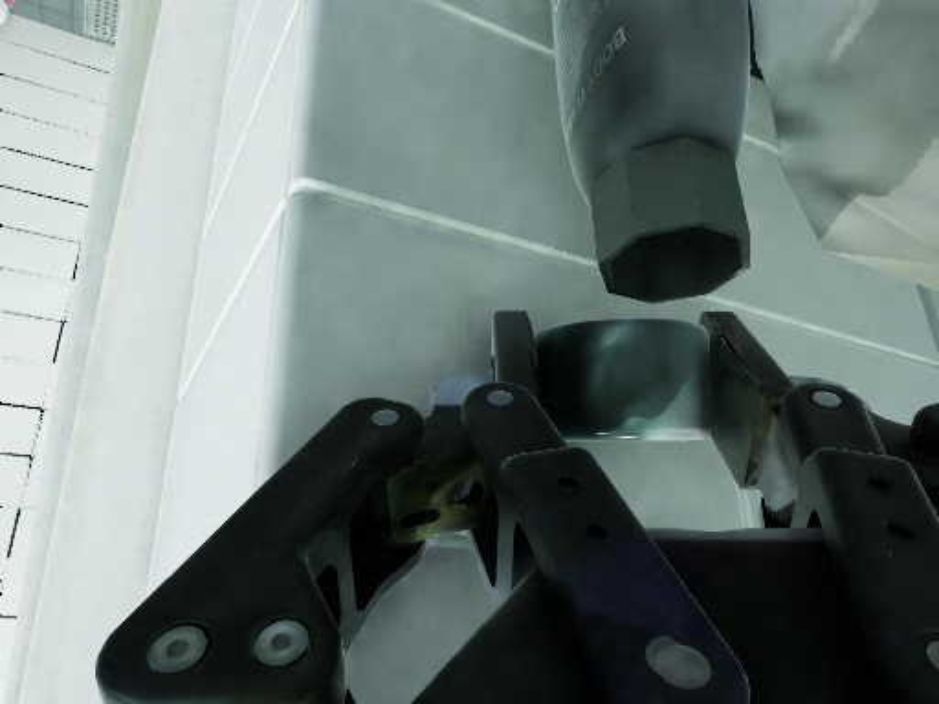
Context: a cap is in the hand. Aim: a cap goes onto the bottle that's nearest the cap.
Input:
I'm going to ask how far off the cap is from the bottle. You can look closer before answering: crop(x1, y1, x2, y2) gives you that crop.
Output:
crop(380, 160, 830, 610)
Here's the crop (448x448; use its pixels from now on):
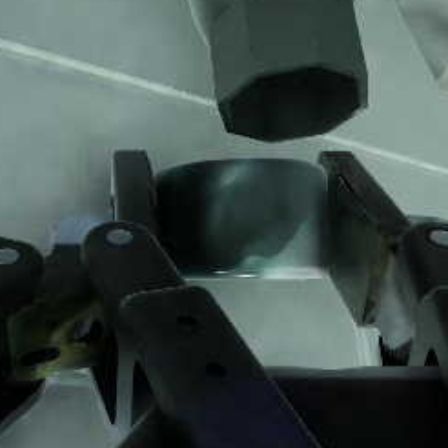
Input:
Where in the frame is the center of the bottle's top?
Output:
(293, 106)
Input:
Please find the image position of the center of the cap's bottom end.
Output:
(238, 168)
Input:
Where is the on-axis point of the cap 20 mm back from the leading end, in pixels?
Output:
(240, 263)
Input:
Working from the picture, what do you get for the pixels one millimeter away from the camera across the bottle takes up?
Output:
2.4
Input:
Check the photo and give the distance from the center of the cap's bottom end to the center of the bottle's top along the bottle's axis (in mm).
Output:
9.1 mm
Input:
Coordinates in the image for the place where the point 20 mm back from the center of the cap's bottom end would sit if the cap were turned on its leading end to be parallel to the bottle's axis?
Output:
(248, 257)
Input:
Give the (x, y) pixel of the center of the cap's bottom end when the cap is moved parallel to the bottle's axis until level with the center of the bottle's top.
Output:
(233, 131)
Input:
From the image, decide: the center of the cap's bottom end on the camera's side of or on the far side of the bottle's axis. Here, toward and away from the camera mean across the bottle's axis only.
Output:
far side
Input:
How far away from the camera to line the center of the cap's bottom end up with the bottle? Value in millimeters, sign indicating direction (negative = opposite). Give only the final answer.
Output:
-6.6
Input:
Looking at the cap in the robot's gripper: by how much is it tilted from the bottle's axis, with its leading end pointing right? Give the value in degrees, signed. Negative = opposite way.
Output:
+6
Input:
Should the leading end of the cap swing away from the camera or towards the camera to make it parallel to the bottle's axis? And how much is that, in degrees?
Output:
away, 18°
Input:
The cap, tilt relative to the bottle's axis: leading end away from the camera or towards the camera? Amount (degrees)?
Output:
towards, 18°
